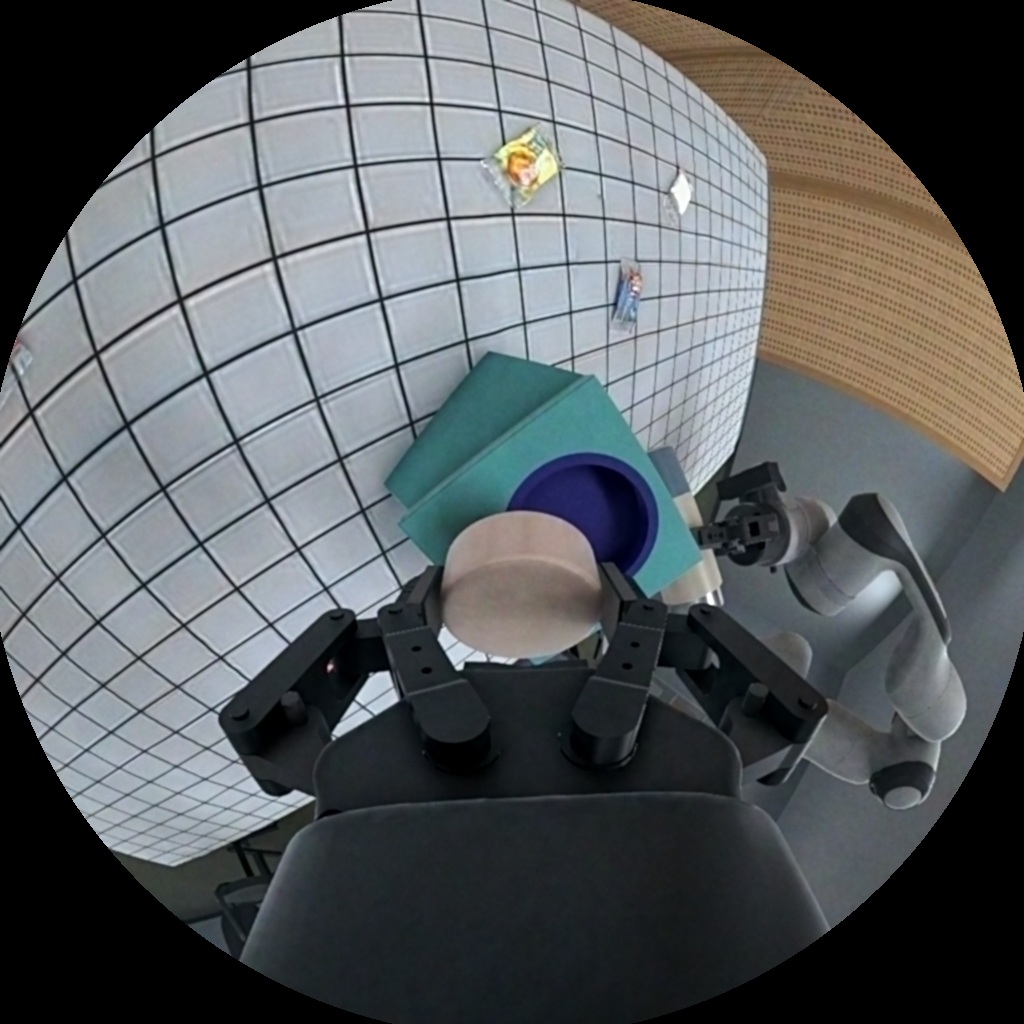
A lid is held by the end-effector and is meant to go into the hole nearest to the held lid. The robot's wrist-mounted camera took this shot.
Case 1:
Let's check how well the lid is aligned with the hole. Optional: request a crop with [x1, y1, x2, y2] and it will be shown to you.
[310, 360, 750, 800]
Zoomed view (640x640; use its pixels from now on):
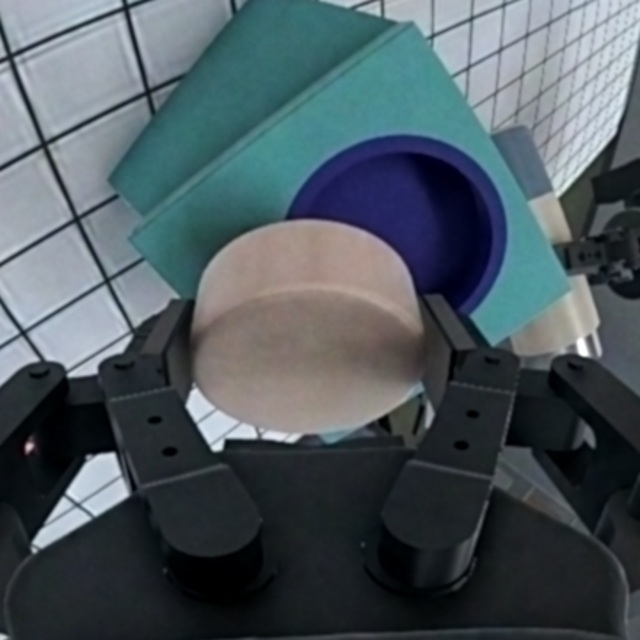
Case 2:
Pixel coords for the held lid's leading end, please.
[306, 305]
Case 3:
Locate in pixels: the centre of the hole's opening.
[397, 251]
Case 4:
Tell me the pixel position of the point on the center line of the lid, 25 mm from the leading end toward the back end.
[308, 373]
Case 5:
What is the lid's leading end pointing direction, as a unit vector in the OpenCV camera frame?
[-0.01, -0.59, 0.80]
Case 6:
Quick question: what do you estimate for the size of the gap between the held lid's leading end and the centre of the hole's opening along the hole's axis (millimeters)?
21.0 mm
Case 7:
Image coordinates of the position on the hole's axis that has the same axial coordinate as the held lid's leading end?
[411, 279]
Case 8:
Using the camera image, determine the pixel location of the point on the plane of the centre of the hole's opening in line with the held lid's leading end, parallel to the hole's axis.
[304, 274]
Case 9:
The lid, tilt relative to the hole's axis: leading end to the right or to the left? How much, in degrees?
Right, 4°
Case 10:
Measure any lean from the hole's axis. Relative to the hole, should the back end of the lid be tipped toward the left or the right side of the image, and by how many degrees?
Toward the right side, 4 degrees
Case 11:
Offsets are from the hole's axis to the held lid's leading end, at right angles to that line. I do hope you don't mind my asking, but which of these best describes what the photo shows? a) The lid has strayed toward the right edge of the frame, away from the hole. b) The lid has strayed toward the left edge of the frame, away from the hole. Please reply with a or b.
b
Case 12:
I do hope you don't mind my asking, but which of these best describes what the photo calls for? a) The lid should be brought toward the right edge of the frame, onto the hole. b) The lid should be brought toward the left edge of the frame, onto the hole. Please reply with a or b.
a
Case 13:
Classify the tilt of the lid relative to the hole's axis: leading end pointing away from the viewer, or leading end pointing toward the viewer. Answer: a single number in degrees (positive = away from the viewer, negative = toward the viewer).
-15
